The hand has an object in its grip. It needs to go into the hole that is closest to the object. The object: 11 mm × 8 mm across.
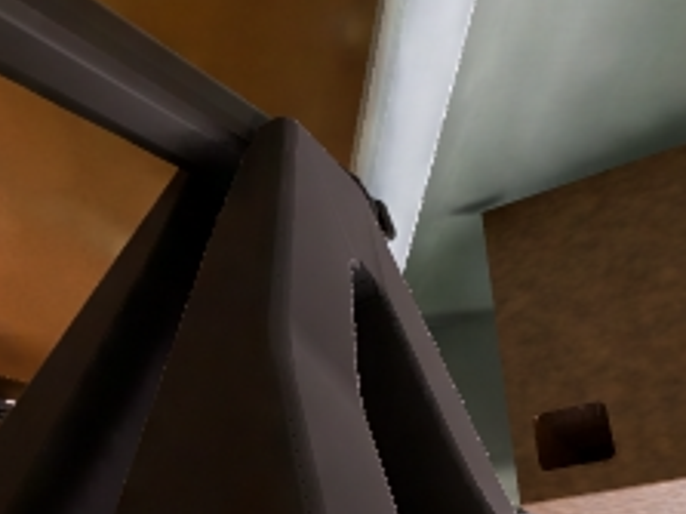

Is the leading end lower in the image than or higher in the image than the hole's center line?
higher

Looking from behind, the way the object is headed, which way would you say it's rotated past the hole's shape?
Counterclockwise.

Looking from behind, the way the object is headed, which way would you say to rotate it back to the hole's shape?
Clockwise.

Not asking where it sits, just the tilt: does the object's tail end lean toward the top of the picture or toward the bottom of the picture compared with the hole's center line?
down

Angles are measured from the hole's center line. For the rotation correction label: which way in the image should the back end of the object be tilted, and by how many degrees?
Left, 3.1°

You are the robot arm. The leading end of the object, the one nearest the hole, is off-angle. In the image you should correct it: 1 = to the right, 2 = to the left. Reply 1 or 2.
1

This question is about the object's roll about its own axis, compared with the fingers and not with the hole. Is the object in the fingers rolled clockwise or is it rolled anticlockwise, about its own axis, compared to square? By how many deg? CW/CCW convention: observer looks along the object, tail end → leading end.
anticlockwise, 7.3°
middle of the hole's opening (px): (572, 436)
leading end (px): (349, 231)
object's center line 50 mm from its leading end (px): (17, 44)
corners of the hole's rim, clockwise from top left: (531, 415), (604, 399), (616, 458), (540, 472)
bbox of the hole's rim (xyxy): [531, 399, 616, 472]
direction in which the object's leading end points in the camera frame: [0.51, 0.31, 0.80]
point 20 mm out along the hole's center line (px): (522, 396)
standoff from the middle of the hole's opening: 6.61 cm
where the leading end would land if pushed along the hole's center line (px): (564, 409)
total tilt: 13.0°
